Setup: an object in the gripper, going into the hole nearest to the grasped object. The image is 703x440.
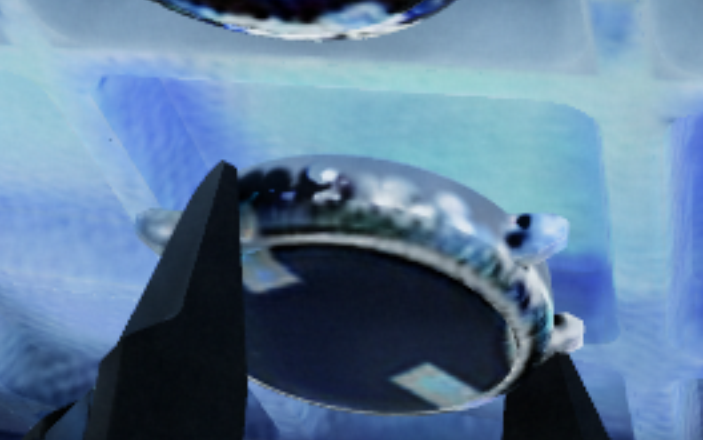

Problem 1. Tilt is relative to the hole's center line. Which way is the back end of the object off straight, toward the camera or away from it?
Toward the camera, by 8°.
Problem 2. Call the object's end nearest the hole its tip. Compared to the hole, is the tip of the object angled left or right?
Left.
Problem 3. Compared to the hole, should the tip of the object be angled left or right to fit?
Right.
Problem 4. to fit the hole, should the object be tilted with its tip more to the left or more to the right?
right
